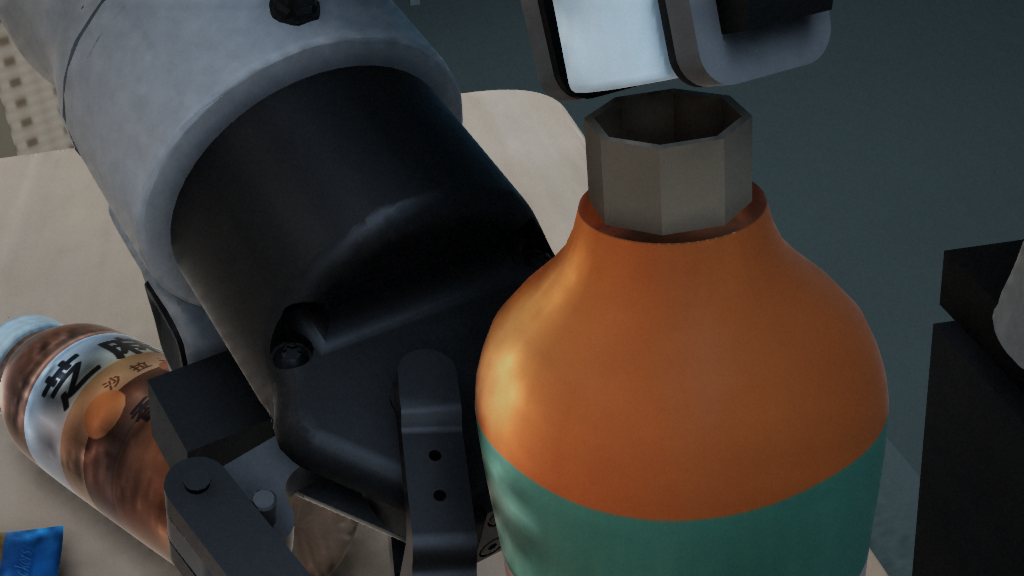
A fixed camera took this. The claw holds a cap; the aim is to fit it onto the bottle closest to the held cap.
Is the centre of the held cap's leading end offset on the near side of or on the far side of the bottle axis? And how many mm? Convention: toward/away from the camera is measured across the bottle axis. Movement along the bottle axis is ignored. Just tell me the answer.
0 mm

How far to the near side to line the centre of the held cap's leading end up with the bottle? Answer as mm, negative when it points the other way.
0

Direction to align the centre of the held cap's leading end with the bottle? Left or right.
left

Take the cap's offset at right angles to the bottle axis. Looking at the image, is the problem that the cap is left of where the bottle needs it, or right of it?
It's right of it.

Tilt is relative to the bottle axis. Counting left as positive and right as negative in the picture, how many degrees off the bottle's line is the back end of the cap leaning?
9°

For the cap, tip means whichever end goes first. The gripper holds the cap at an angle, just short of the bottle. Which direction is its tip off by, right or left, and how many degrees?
Right, 9 degrees

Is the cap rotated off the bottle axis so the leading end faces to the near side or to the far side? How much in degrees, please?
16° to the near side

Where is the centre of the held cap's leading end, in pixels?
[672, 73]

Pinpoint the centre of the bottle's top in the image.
[667, 116]

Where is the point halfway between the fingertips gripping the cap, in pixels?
[670, 34]

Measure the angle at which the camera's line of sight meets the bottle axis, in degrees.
69

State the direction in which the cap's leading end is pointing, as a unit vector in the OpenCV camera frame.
[0.20, 0.96, 0.19]

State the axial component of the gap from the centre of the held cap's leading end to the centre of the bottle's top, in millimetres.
7

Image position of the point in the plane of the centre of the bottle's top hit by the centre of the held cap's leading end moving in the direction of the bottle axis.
[673, 117]

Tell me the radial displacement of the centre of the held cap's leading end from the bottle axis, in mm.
1
